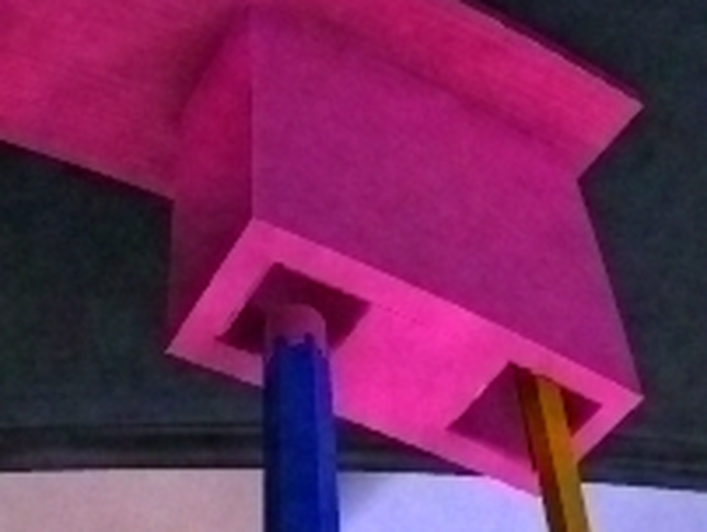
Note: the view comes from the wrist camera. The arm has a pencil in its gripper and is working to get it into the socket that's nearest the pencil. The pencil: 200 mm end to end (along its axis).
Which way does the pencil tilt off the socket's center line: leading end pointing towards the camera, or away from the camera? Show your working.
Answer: Leading end at (295, 324)
50 mm back along its center line: (301, 508)
If it were straight, that would be at (305, 530)
The difference has a component of 21.2 px towards the camera
At about 4.39 px/mm, that's 21.2 / 4.39 = 4.8 mm
Its tail end leans asin(4.8 / 50) = 6° that way, so its leading end points away from the camera
Answer: Away
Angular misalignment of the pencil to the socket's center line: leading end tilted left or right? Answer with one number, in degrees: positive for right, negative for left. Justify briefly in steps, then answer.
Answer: Leading end at (295, 324)
50 mm back along its center line: (301, 508)
If it were straight, that would be at (305, 530)
The difference has a component of 2.9 px left
At about 6.65 px/mm, that's 2.9 / 6.65 = 0.4 mm
Its tail end leans asin(0.4 / 50) = 0° that way
Answer: 0
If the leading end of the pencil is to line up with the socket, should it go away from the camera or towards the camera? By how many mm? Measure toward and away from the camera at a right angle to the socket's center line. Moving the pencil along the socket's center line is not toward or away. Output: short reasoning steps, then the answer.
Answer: Leading end at (295, 324), socket at (293, 321)
Gap along the axis ≈ 1.2 mm
Pushed straight in, it lands at (295, 320)
Its miss has a component of 0.4 px towards the camera
Scale that way ≈ 4.25 px/mm
Offset = 0.4 / 4.25 = 0.1 mm
Answer: 0.1 mm away
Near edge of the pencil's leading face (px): (294, 300)
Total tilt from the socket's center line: 6°
